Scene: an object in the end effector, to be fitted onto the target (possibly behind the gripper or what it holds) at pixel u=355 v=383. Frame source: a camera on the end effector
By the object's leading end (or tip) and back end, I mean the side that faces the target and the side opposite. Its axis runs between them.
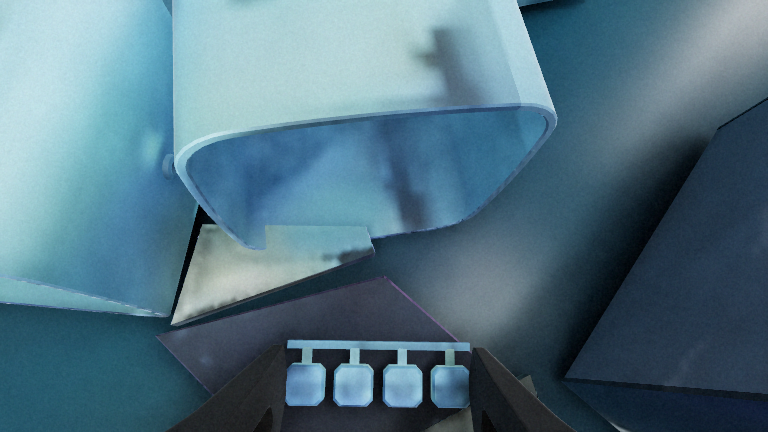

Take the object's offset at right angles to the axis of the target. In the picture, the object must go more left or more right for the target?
More left
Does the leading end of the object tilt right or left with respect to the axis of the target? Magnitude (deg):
5° right
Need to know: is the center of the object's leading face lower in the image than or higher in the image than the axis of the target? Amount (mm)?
3.4 mm higher
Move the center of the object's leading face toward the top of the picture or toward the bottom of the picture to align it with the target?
Down
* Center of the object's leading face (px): (378, 371)
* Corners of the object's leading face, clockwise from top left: (288, 339), (468, 342), (470, 405), (284, 402)
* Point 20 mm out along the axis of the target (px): (358, 388)
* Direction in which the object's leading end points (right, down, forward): [-0.01, 0.22, 0.98]
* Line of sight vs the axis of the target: 4°
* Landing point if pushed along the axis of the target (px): (376, 371)
